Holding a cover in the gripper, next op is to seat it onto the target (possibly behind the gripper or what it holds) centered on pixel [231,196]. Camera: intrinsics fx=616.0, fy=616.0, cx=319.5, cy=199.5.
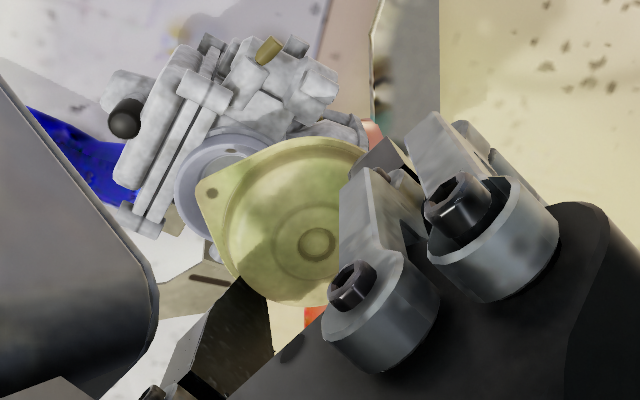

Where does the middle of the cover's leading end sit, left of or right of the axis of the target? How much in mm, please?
22.3 mm right
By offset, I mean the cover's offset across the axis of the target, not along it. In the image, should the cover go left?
Yes
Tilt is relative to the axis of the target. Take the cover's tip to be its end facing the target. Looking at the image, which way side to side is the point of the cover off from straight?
Left
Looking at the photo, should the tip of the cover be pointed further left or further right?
It should be pointed further right.
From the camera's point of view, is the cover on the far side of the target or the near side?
The far side
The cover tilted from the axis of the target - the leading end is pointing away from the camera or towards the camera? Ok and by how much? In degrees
2 degrees away
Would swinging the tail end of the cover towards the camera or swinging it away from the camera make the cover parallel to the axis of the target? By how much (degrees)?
2 degrees away
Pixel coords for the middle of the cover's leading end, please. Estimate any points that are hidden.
(309, 224)
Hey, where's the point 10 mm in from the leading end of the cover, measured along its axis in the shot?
(315, 241)
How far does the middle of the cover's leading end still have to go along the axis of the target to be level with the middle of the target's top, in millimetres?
13.7 mm
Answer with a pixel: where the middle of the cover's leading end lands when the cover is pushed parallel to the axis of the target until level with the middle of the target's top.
(306, 202)
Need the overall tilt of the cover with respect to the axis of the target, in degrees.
7
